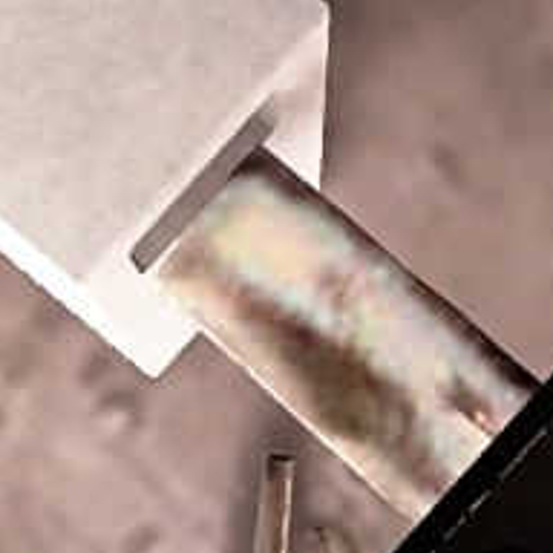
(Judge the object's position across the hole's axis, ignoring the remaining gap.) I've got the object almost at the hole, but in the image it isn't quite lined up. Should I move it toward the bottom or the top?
top
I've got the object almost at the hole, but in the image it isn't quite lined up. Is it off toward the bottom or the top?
bottom
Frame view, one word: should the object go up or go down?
up
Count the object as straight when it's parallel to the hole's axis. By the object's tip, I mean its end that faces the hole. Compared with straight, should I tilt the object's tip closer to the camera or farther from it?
Closer to the camera.
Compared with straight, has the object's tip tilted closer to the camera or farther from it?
Farther from the camera.
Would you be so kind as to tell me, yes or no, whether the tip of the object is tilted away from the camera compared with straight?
Yes
